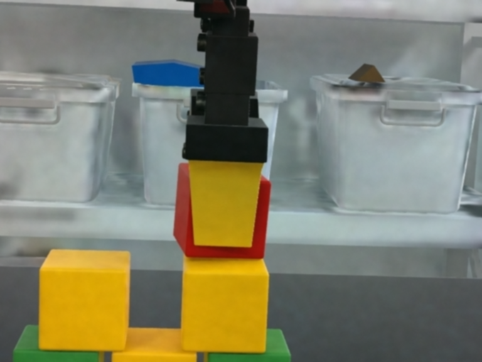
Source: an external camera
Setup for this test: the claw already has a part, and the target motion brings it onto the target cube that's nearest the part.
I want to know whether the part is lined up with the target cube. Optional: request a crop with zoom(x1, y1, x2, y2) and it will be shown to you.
zoom(110, 162, 310, 362)
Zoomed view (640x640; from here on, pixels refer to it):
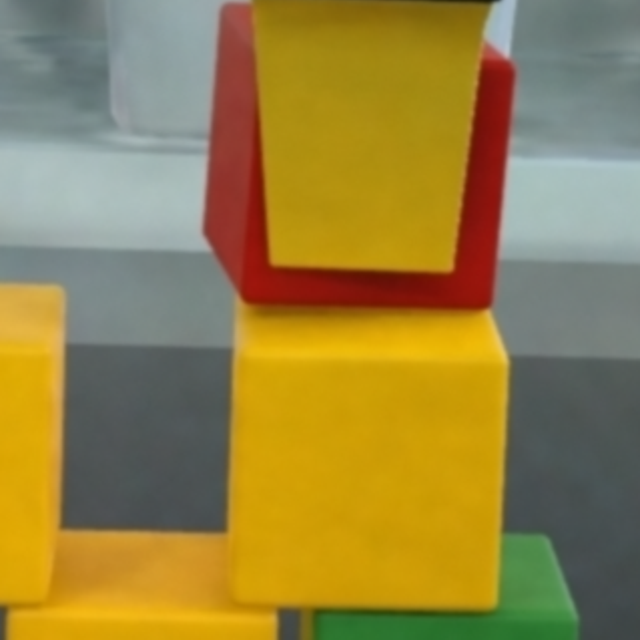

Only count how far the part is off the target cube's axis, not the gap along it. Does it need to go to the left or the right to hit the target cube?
right

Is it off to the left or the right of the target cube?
left

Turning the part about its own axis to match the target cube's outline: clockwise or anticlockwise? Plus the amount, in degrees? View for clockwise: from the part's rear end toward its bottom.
9° clockwise

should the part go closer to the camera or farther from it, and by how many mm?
closer to the camera, 15.5 mm

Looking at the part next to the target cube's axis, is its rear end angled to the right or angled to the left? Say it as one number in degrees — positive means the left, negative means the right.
-3

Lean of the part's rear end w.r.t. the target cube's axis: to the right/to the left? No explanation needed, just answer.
Right

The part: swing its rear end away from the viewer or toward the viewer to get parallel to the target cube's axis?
Away

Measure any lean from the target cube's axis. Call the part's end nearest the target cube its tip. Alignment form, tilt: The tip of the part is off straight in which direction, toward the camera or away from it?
The tip is off straight by 3° away from the camera.

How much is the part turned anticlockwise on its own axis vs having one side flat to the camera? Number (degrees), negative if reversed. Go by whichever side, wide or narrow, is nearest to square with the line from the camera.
13
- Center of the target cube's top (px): (367, 319)
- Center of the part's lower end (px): (343, 274)
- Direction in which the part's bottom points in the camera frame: [-0.09, 0.98, 0.20]
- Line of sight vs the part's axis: 75°
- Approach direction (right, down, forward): [-0.04, 0.99, 0.15]
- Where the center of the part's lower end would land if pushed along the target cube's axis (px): (342, 287)
